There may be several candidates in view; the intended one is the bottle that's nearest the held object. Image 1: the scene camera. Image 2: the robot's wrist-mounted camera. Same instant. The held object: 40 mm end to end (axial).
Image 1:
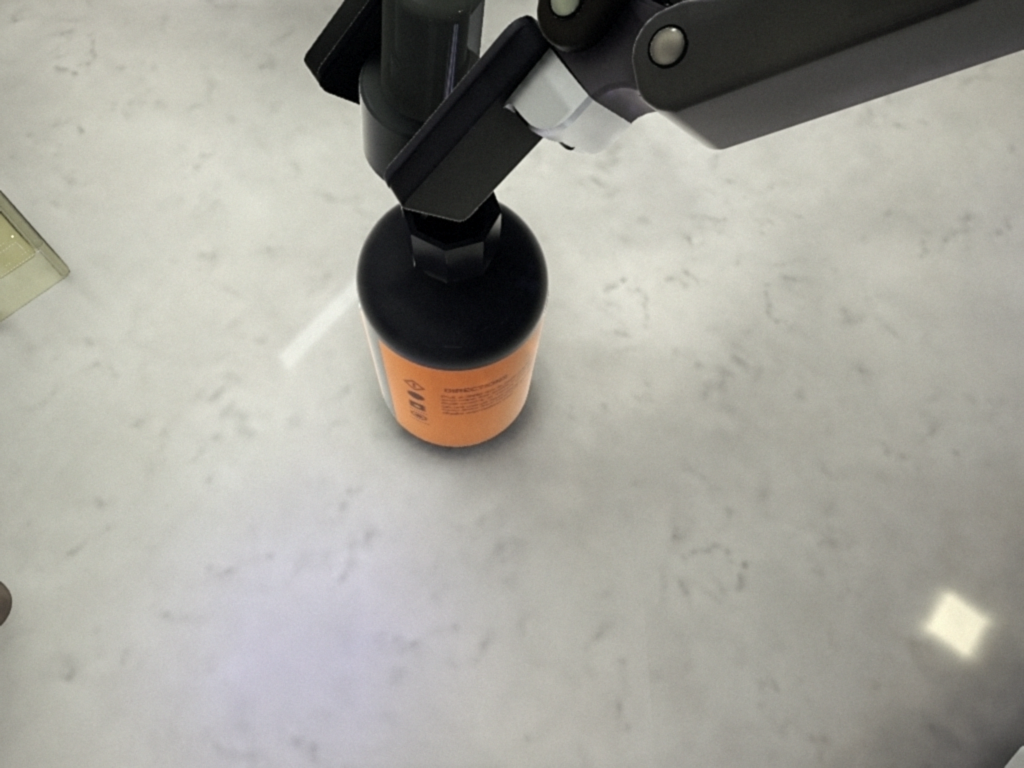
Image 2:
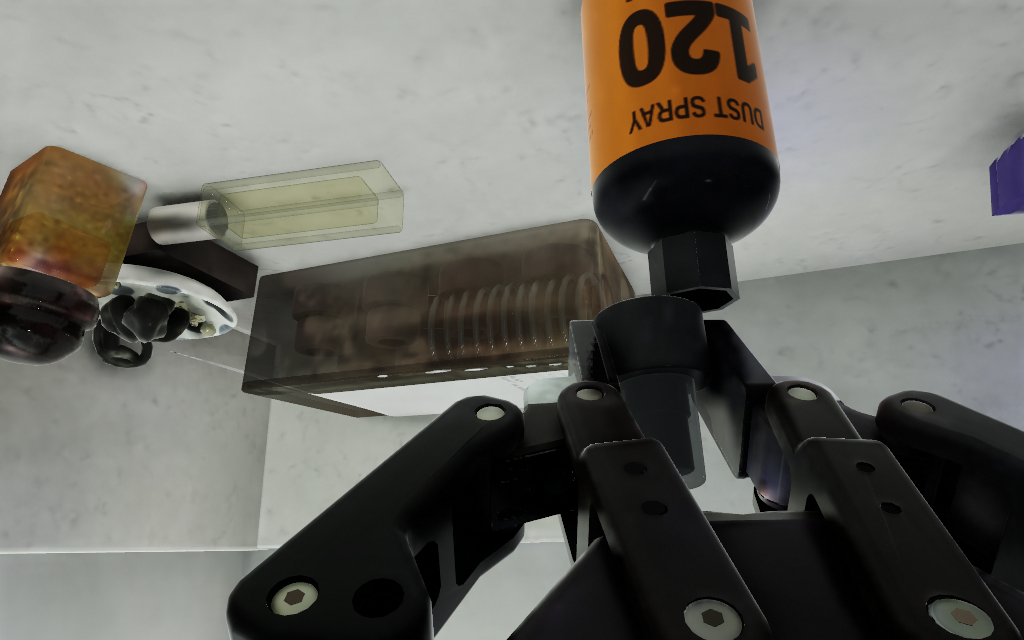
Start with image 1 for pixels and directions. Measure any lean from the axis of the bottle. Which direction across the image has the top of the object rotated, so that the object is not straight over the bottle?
Right
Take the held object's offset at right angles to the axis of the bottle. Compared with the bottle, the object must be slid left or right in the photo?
Right
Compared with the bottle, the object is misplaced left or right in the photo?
Left
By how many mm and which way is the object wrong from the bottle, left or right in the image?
4.5 mm left
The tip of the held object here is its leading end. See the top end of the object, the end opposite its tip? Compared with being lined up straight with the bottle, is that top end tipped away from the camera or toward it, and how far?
Away from the camera, 2 degrees.
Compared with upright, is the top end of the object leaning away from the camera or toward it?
away
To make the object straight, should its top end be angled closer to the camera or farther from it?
It should be angled closer to the camera.
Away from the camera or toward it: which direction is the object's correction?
Toward the camera.
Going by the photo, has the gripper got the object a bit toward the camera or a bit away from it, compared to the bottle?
A bit away from the camera, 11.8 mm.
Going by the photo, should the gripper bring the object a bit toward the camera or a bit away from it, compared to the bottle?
A bit toward the camera, 11.8 mm.
